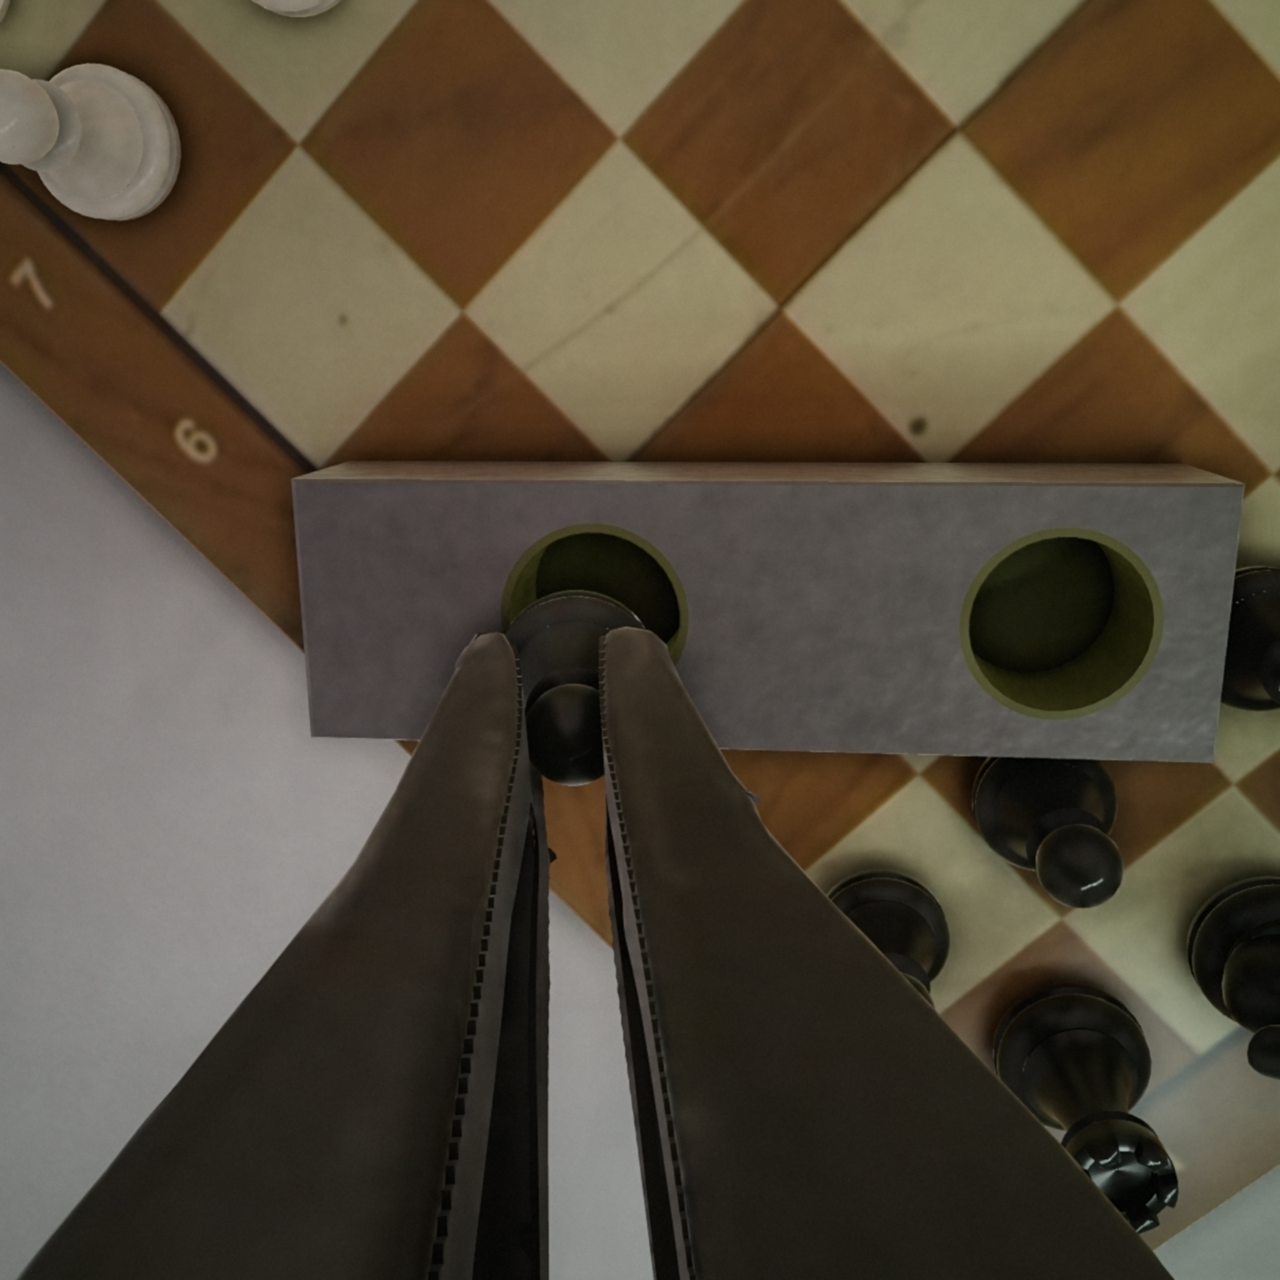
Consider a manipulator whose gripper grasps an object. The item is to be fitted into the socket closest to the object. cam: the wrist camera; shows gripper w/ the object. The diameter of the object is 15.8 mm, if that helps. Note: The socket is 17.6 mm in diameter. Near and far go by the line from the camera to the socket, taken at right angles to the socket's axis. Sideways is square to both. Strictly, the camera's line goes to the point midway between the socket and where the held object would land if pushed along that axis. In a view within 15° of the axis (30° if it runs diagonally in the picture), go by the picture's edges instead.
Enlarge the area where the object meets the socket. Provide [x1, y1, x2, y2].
[460, 420, 840, 800]
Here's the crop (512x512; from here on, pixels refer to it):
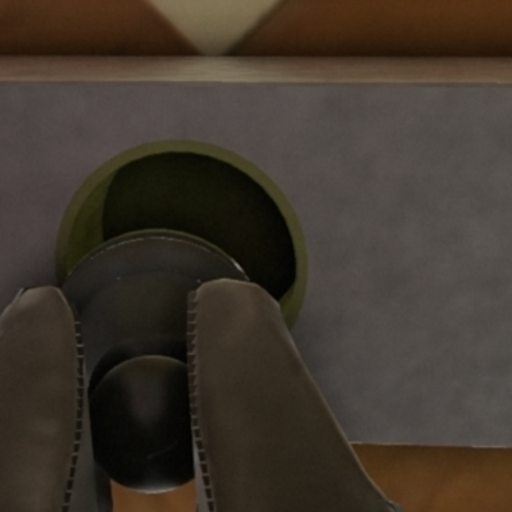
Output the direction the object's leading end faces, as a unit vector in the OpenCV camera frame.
[-0.03, -0.27, 0.96]
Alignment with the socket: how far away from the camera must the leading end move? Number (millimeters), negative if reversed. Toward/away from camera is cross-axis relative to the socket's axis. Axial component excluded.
-3.8
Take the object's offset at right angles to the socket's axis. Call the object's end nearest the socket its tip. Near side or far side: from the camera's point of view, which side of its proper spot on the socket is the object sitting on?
Far side
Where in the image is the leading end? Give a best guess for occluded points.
[157, 331]
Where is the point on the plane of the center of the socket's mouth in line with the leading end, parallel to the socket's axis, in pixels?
[167, 314]
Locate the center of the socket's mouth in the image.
[180, 266]
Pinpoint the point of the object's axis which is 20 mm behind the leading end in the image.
[152, 425]
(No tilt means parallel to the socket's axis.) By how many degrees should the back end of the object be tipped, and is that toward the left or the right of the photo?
8°, toward the left.
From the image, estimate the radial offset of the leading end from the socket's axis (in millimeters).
3.9 mm
